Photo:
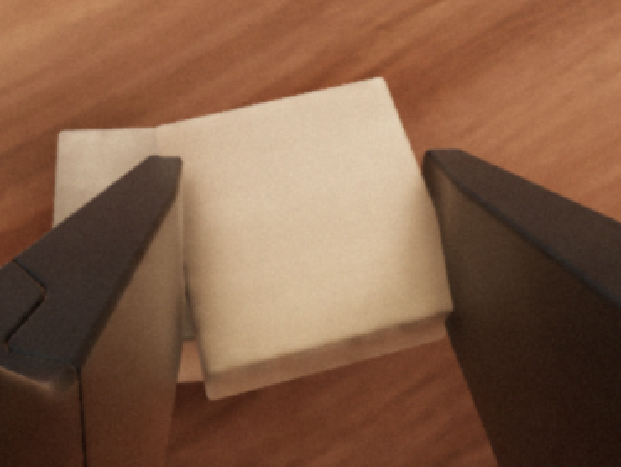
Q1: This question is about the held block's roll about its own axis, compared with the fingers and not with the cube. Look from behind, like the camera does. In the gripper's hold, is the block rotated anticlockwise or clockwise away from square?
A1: It's rotated anticlockwise by 13 degrees.
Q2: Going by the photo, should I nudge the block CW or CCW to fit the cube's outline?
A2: Nudge it 12° CW.
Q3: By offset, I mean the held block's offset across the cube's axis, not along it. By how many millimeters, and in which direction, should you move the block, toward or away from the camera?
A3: 4.9 mm away from the camera
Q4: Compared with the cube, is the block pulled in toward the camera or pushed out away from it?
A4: Pulled in
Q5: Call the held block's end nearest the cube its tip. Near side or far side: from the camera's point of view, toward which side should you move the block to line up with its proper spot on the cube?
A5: Far side
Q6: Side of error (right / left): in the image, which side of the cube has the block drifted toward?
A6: Right
